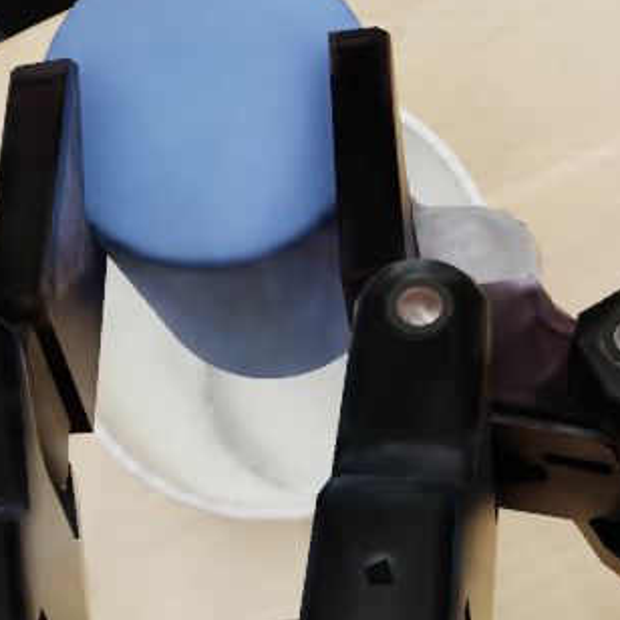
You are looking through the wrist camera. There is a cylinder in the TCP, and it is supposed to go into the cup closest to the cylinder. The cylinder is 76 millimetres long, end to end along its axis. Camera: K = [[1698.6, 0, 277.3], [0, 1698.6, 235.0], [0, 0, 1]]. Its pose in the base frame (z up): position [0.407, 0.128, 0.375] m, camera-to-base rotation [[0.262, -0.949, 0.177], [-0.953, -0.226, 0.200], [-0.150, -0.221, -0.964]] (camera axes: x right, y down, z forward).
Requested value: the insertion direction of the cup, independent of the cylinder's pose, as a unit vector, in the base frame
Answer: [0.00, 0.00, -1.00]
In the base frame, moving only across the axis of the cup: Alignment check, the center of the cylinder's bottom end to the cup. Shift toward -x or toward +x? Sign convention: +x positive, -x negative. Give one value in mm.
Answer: 0.1
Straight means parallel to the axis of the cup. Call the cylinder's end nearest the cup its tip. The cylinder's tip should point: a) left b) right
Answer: b
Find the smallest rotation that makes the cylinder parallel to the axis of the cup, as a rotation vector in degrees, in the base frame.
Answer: [-3, -2, 0]
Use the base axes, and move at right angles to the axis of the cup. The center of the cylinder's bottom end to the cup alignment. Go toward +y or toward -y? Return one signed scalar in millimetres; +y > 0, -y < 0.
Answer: 5.6
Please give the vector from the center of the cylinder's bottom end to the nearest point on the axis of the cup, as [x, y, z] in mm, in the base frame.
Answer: [0.1, 5.6, 0.0]
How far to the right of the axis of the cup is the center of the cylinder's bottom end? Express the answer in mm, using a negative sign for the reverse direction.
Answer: 5.3
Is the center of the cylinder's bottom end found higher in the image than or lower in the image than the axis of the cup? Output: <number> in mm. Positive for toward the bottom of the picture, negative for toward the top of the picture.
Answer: 1.6
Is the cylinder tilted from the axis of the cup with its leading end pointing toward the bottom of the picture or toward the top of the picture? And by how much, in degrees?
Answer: 1 deg down
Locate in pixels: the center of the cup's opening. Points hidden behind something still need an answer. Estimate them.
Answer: [272, 291]
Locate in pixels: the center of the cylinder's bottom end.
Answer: [271, 256]
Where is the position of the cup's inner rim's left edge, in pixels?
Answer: [63, 297]
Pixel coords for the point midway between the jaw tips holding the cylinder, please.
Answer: [211, 101]
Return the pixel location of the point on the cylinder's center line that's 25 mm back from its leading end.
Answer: [254, 215]
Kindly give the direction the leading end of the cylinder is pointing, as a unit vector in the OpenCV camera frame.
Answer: [0.09, 0.24, 0.97]
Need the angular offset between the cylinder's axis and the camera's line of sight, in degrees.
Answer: 14
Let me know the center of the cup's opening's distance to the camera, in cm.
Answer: 29.5 cm
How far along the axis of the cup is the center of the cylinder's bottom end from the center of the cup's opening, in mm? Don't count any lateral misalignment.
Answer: Hard to tell from nearly end-on: roughly 11 to 42 mm. A look from the side would settle it.
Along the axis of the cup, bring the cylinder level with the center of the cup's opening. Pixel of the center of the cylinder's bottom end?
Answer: [303, 299]
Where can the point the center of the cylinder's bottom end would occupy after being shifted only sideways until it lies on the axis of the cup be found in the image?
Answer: [237, 247]
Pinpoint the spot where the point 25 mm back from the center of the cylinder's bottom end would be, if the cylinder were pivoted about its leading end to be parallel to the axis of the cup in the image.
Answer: [243, 218]
